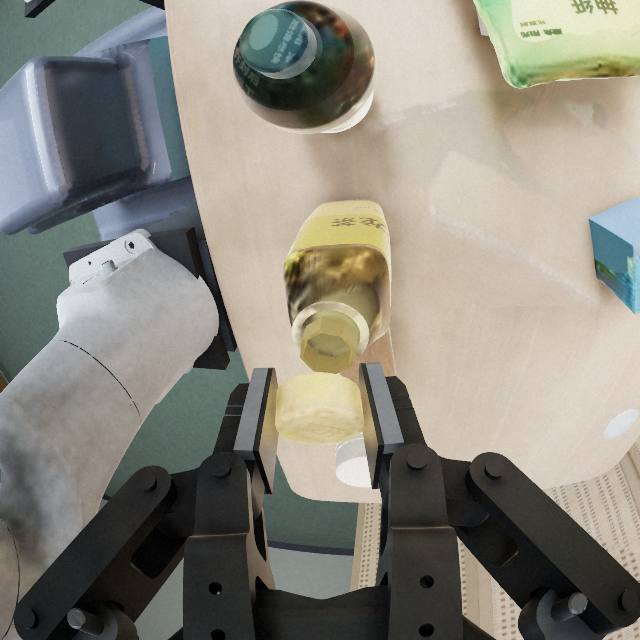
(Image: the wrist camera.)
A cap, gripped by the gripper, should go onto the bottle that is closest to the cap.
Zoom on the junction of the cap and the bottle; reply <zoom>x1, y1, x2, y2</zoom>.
<zoom>270, 300, 440, 470</zoom>
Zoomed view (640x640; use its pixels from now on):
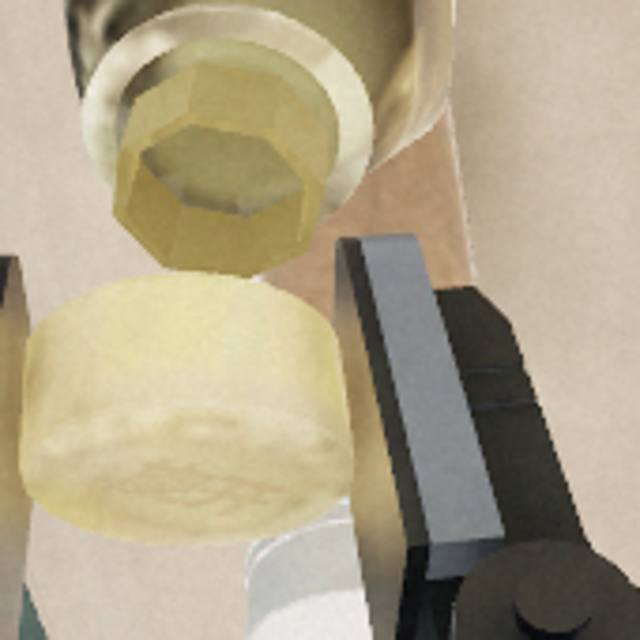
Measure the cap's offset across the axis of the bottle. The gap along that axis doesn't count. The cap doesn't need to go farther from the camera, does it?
Yes, it does.
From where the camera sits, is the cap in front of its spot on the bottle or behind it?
in front
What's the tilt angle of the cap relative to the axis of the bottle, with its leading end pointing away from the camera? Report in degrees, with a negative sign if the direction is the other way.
-11
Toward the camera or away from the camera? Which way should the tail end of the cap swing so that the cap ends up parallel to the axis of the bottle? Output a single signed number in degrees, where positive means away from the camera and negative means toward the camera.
-11
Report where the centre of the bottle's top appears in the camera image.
(215, 203)
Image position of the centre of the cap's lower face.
(181, 356)
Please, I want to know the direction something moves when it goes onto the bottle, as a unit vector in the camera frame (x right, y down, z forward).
[0.14, -0.55, 0.82]
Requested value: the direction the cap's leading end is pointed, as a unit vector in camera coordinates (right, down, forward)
[-0.01, -0.71, 0.70]
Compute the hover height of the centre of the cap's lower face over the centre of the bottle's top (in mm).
27 mm
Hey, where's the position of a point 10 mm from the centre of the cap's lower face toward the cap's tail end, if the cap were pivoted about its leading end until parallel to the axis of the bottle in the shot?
(165, 436)
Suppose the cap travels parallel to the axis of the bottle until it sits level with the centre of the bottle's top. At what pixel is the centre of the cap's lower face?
(216, 180)
